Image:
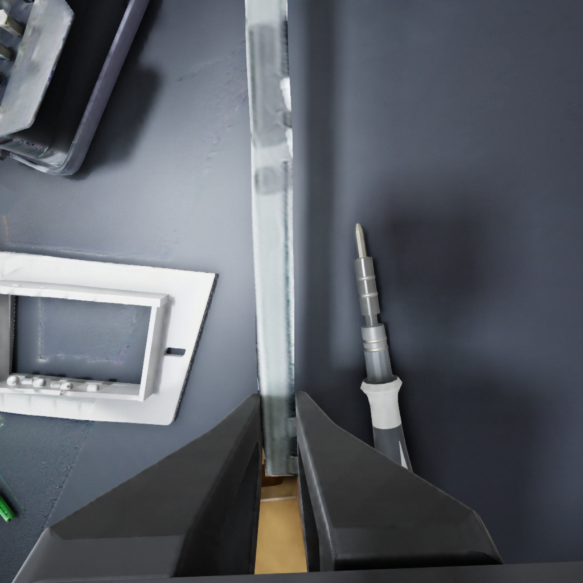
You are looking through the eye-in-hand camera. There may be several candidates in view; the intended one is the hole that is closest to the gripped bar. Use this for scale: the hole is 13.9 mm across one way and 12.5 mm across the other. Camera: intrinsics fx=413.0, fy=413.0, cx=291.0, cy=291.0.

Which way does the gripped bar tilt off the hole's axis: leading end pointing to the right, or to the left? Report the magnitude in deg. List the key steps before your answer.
Leading end at (281, 466)
50 mm back along its center line: (275, 310)
If it were straight, that would be at (257, 310)
The difference has a component of 17.0 px to the right
At about 3.33 px/mm, that's 17.0 / 3.33 = 5.1 mm
Its back end leans asin(5.1 / 50) = 6° that way, so its leading end points to the left
Answer: Left, 6°

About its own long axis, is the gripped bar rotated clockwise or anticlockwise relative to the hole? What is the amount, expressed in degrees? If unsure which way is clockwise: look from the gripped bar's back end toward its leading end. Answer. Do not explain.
Anticlockwise, 6°

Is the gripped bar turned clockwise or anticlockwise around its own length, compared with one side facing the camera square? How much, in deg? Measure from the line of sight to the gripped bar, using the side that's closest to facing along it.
Clockwise, 1°

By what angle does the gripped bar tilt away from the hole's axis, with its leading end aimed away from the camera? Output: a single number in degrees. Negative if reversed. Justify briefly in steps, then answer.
If it were straight, the gripped bar would be seen about 63° from end-on
It's seen about 58° from end-on
Its back end leans 63 - 58 = 5° nearer to the camera, so its leading end points further from the camera
Answer: 5

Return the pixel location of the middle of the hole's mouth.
(264, 474)

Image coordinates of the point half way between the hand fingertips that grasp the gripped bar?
(278, 410)

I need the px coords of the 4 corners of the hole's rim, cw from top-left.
(248, 465), (285, 461), (282, 485), (240, 489)

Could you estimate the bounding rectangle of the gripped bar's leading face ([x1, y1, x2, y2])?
[264, 455, 299, 478]

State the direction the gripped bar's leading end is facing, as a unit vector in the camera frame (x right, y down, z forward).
[0.03, 0.99, 0.15]

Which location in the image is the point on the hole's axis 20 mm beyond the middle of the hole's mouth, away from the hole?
(254, 413)

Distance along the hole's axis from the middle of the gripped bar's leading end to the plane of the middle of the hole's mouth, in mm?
1.8 mm

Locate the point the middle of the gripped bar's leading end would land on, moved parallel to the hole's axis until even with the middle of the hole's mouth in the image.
(282, 472)

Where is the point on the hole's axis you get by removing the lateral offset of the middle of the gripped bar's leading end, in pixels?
(263, 469)
